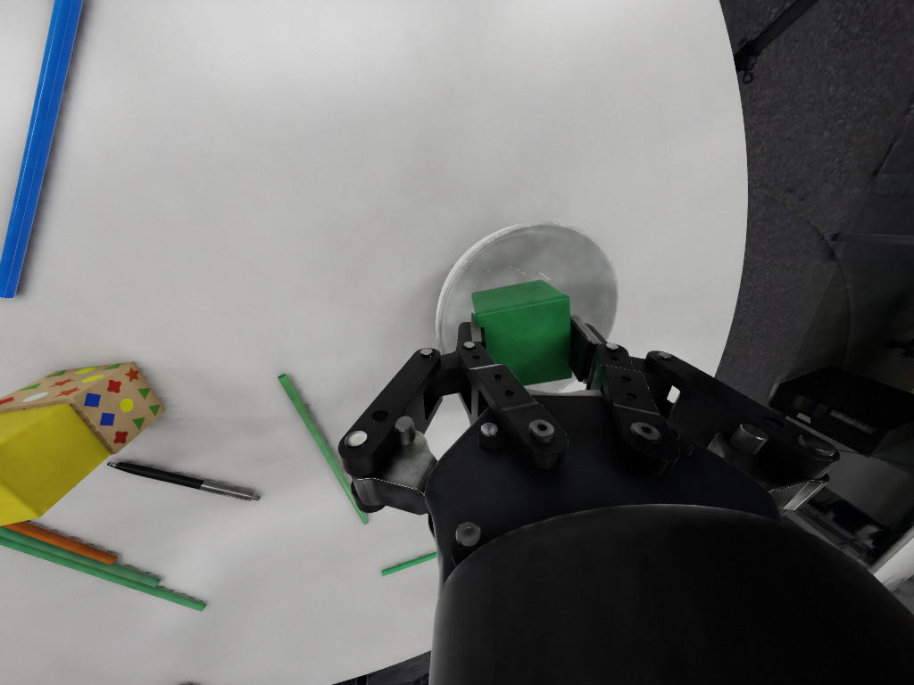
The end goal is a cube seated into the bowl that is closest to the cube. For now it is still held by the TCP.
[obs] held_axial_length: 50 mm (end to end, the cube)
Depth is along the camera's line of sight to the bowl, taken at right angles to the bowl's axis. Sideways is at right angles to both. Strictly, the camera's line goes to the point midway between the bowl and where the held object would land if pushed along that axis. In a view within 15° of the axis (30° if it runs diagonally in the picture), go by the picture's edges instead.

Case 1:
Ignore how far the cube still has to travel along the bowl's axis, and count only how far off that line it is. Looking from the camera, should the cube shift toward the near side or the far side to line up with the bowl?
Far side

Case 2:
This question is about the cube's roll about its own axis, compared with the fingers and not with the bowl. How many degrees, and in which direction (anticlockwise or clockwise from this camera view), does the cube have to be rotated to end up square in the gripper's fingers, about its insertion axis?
10.6°, clockwise

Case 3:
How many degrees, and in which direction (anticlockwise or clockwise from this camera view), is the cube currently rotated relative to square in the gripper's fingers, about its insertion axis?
10.6°, anticlockwise

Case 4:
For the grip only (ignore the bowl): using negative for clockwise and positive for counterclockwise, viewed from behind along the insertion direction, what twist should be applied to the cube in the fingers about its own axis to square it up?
-10.6°

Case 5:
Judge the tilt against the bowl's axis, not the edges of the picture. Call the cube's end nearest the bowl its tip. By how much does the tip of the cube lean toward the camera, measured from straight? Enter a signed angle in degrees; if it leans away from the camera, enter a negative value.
-12.5°
